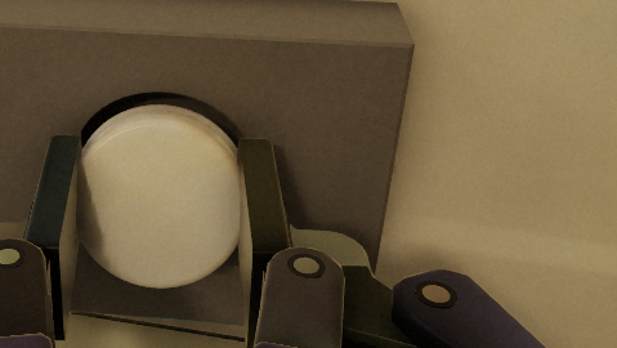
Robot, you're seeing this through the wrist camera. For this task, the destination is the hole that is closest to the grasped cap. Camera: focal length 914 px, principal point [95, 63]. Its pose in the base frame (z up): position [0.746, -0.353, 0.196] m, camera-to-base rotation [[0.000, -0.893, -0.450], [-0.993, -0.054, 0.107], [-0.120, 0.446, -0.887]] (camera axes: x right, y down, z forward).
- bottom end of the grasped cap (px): [160, 187]
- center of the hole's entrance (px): [162, 168]
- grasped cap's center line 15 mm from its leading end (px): [159, 199]
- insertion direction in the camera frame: [0.12, -0.45, 0.89]
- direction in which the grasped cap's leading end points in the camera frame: [0.09, -0.02, 1.00]
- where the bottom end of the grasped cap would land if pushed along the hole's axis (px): [162, 166]
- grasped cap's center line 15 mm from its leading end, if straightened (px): [156, 229]
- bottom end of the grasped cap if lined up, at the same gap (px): [160, 189]
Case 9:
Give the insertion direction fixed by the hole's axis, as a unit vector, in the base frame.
[0.00, 0.00, -1.00]
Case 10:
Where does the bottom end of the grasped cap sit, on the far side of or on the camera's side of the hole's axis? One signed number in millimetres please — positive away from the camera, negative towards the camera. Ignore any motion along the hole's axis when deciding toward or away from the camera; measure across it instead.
0
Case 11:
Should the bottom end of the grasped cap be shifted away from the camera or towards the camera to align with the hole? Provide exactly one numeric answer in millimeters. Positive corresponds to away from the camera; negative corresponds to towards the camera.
0
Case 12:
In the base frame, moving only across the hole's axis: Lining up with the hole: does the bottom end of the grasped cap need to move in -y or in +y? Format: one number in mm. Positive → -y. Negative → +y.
0
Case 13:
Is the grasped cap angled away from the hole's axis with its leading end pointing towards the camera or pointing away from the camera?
away
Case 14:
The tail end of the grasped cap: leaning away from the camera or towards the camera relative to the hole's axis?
towards
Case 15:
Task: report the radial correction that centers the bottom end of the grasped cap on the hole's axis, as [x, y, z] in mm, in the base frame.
[-0.4, 0.1, 0.0]
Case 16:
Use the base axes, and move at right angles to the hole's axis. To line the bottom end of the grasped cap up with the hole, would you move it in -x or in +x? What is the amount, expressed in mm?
0 mm
